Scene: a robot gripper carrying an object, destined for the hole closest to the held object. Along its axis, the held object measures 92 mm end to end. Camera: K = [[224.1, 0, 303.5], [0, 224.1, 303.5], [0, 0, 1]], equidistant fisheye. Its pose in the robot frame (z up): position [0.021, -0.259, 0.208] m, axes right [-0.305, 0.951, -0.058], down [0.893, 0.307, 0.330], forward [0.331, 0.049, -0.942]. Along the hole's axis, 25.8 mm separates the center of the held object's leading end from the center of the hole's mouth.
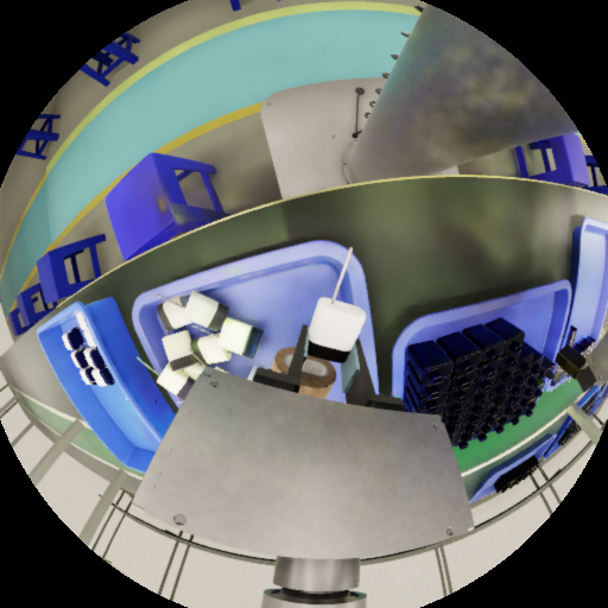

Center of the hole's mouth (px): [306, 365]
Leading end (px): [325, 352]
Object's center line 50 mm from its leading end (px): [344, 302]
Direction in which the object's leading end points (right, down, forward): [-0.26, 0.87, 0.42]
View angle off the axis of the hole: 56°
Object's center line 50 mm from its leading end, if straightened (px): [346, 301]
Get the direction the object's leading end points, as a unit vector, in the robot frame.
[0.99, 0.04, -0.10]
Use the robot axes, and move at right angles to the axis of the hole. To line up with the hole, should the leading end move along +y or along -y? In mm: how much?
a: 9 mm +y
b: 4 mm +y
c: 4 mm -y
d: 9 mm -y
d
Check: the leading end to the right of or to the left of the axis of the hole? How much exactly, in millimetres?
Right, 11 mm
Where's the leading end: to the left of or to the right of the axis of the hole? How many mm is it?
Right, 11 mm
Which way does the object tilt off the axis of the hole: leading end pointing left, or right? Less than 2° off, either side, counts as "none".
none
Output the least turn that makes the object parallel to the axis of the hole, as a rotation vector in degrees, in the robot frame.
[0, -5, -2]
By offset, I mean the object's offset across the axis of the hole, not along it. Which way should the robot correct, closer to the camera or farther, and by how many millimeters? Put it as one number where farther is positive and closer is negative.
+9 mm
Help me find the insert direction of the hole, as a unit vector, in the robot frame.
[1.00, 0.00, 0.00]
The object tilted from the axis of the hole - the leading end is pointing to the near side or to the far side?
Far side
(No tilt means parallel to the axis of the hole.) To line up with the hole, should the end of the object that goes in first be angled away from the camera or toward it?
toward
